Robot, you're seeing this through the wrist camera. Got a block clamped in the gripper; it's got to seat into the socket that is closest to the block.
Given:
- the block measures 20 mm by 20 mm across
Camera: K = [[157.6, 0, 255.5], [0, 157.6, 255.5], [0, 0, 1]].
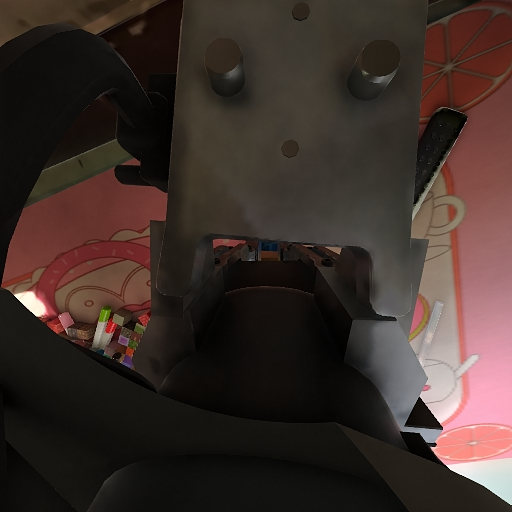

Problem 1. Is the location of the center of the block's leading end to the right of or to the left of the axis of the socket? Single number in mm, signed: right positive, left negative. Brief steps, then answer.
Leading end at (270, 249), socket at (270, 259)
Gap along the axis ≈ 13.6 mm
Pushed straight in, it lands at (270, 260)
Its miss has a component of 0.4 px right
Scale that way ≈ 0.84 px/mm
Offset = 0.4 / 0.84 = 0.5 mm
=> 0.5

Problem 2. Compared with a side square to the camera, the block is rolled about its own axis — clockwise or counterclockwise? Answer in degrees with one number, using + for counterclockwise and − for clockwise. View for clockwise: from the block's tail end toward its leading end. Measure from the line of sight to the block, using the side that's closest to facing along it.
-17

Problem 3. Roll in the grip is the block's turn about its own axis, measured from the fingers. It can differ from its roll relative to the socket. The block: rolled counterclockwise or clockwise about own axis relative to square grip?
clockwise

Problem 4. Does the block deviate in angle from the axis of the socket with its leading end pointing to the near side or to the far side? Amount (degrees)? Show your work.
If it were straight, the block would be seen about 79° from end-on
It's seen about 78° from end-on
Its tail end leans 79 - 78 = 1° to the near side, so its leading end points to the far side
=> 1 degree to the far side

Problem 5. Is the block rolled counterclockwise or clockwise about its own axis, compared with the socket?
clockwise

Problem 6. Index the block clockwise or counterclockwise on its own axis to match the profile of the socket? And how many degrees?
18 degrees counterclockwise

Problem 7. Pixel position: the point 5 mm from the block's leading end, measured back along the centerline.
(270, 245)

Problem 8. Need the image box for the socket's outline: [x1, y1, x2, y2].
[260, 257, 280, 262]

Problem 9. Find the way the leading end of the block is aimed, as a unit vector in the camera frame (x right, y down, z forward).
[0.01, 0.97, 0.24]

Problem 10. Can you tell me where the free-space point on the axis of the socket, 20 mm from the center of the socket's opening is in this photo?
(270, 243)

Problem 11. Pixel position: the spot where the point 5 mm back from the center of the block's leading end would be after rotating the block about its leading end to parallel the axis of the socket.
(270, 245)

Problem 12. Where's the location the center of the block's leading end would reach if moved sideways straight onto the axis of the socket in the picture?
(270, 248)
